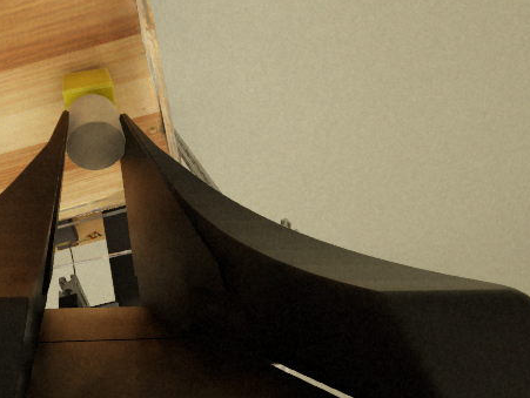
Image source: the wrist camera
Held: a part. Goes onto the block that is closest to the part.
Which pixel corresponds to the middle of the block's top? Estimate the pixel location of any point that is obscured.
x=91, y=109
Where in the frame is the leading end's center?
x=91, y=116
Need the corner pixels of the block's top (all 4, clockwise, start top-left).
x=61, y=92, x=112, y=83, x=118, y=125, x=71, y=134
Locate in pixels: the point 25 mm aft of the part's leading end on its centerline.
x=95, y=141
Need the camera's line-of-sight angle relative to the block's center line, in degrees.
27.5 degrees
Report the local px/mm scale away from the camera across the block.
1.5
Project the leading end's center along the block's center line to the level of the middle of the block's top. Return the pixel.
x=91, y=114
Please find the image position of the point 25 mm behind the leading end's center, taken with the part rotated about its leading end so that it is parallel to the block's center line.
x=96, y=140
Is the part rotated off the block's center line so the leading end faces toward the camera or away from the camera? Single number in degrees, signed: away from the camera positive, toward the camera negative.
-0.4
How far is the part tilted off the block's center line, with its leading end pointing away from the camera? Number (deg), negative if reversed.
-0.4
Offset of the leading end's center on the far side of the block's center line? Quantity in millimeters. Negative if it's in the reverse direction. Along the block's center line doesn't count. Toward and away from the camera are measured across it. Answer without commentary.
3.1
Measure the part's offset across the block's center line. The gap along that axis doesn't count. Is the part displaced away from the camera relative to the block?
Yes
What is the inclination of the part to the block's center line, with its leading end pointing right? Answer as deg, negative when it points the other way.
1.5
